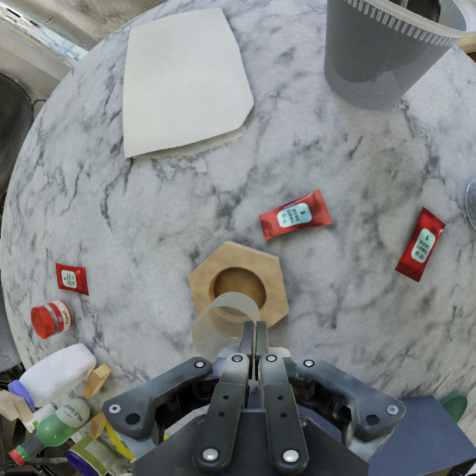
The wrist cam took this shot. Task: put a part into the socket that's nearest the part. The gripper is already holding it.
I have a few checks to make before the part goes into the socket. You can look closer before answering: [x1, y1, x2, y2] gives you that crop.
[180, 230, 330, 380]
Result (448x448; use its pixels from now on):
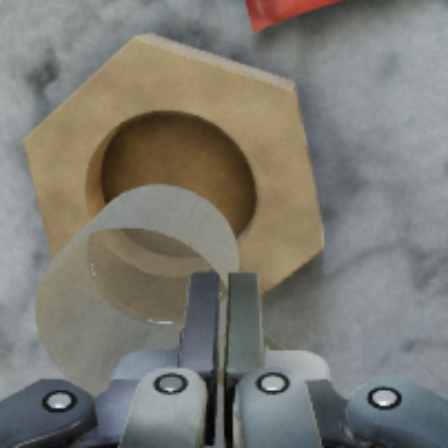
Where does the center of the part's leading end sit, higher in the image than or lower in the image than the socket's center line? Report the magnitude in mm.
lower, 17.3 mm
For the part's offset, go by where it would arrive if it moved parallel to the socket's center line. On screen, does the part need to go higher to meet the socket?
Yes
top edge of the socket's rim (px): (168, 109)
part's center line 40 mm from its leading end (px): (138, 309)
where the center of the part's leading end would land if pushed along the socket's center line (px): (164, 252)
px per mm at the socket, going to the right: 3.4
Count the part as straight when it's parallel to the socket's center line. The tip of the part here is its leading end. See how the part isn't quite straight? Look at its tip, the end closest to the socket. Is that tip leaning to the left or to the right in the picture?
Left
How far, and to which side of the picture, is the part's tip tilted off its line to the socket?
4° to the left
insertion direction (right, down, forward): [0.19, -0.03, 0.98]
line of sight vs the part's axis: 21 degrees
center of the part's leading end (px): (162, 255)
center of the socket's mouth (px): (168, 196)
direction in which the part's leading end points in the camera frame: [0.13, 0.00, 0.99]
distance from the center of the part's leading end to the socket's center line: 17.4 mm
